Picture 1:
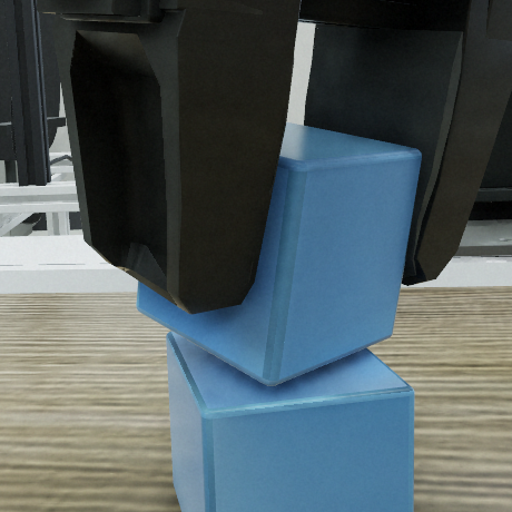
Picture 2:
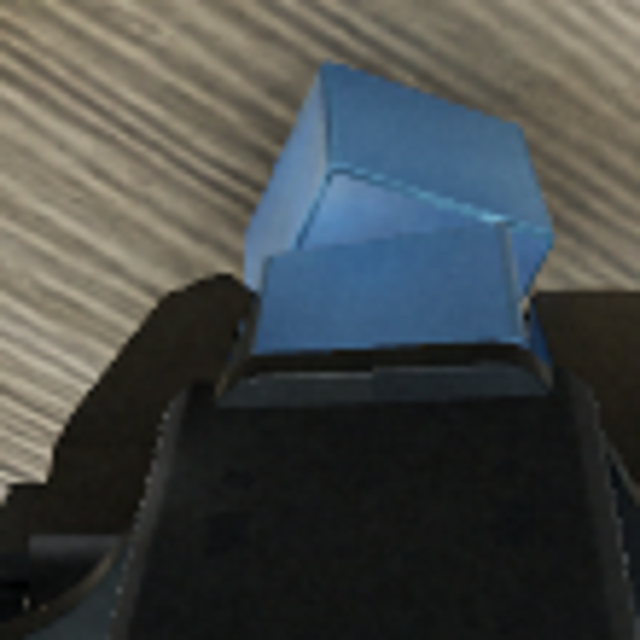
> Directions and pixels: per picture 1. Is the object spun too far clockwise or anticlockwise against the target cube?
anticlockwise
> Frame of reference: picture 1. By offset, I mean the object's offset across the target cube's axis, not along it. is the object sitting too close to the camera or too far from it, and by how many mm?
too far from the camera, 2 mm
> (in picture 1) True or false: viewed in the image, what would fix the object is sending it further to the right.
True
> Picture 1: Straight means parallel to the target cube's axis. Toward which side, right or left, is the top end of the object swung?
right
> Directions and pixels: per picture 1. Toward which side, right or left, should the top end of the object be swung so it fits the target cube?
left
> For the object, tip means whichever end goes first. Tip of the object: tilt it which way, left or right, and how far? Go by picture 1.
8° to the right
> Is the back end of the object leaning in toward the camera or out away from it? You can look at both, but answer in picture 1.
toward
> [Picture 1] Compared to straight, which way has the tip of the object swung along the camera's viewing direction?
Away from the camera
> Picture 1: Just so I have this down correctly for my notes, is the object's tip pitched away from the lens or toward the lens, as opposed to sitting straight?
Away
